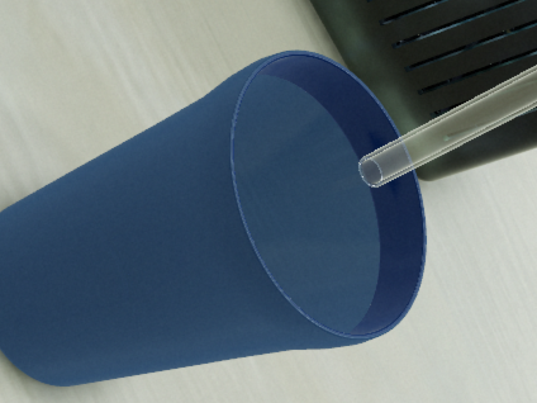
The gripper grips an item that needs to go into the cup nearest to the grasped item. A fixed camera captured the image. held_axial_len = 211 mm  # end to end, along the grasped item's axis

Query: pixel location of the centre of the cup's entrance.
(333, 194)
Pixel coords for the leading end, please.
(370, 172)
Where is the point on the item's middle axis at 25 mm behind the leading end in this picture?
(432, 139)
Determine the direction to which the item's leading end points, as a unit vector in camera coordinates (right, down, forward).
[-0.68, 0.29, 0.68]
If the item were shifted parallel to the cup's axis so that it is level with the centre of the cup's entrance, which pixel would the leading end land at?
(324, 188)
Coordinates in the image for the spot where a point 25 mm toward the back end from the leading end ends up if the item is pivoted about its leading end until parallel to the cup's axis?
(440, 147)
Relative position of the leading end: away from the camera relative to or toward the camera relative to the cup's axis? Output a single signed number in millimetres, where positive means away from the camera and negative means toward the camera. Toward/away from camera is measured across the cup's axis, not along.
-2.9
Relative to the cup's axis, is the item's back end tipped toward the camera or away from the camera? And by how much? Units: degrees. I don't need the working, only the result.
5 degrees toward
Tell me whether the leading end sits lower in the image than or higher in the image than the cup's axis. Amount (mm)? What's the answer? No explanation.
2.3 mm higher
